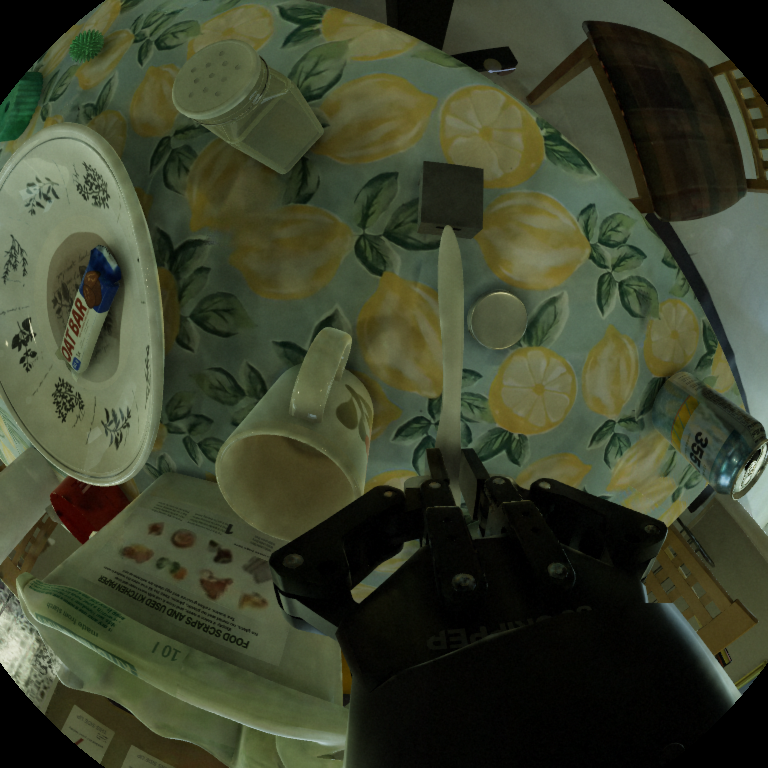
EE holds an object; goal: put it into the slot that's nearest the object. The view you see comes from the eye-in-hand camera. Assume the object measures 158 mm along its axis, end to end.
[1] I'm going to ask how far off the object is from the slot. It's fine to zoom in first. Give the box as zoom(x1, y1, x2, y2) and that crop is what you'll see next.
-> zoom(400, 170, 530, 300)
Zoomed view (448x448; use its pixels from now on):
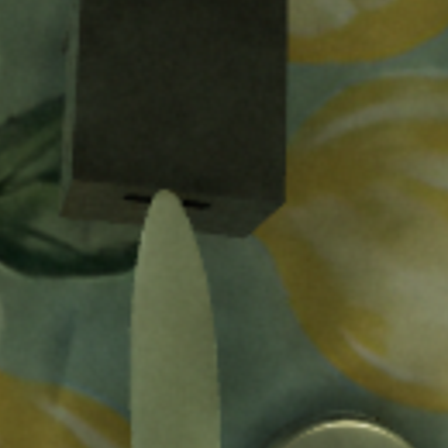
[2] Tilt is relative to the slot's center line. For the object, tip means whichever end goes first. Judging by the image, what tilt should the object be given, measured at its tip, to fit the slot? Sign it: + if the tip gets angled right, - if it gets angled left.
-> 6°
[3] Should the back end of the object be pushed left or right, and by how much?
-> Left, 6°
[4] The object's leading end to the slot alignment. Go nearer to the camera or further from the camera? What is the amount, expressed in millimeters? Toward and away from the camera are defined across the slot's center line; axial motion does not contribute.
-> 10 mm further
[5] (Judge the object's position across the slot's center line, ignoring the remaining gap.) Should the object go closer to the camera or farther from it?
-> Farther
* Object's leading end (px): (164, 190)
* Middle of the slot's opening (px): (167, 201)
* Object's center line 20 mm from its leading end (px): (172, 327)
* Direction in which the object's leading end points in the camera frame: [-0.04, -0.98, -0.19]
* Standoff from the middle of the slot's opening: 1 mm
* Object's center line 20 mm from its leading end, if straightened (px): (157, 326)
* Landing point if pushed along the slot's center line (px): (165, 183)
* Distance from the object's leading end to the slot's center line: 10 mm
